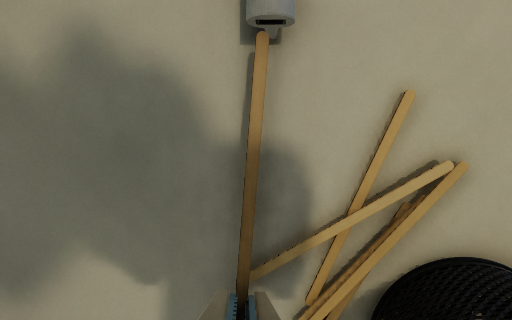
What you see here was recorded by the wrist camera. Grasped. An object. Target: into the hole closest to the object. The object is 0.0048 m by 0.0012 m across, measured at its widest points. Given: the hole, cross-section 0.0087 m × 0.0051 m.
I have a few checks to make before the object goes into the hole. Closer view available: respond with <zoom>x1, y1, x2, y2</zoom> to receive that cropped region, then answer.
<zoom>210, 0, 340, 130</zoom>
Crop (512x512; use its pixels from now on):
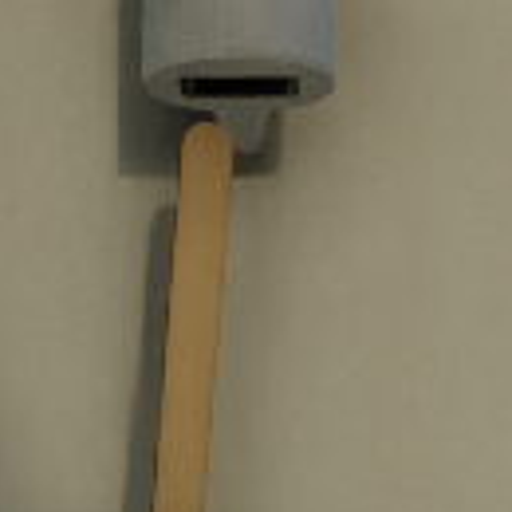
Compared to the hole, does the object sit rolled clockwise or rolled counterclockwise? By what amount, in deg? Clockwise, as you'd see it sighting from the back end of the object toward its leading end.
Unclear from this view: somewhere between 39° clockwise and 4° clockwise. I'd look again from closer, or from another side.
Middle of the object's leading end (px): (208, 124)
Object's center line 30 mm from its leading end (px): (181, 461)
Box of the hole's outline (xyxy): [188, 78, 289, 95]
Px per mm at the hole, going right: 11.3
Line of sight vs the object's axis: 72°
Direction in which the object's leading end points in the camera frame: [0.08, -0.99, -0.09]
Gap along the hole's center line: 3.0 mm
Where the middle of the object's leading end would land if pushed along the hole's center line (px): (209, 88)
